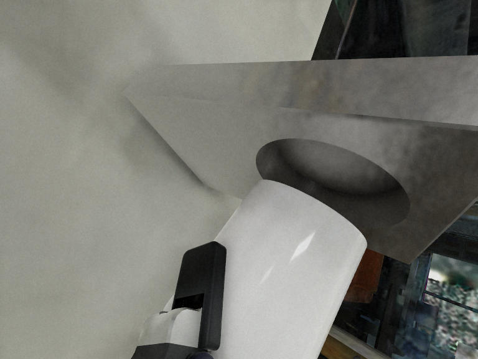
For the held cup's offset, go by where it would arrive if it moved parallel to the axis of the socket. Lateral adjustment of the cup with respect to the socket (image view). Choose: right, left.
Right

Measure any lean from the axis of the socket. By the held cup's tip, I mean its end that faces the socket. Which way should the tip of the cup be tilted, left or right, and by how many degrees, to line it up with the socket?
Left, 6 degrees

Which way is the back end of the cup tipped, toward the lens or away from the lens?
Away from the lens

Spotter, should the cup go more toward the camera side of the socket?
Yes

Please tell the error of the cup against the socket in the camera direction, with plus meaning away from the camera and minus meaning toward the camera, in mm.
+20.6 mm
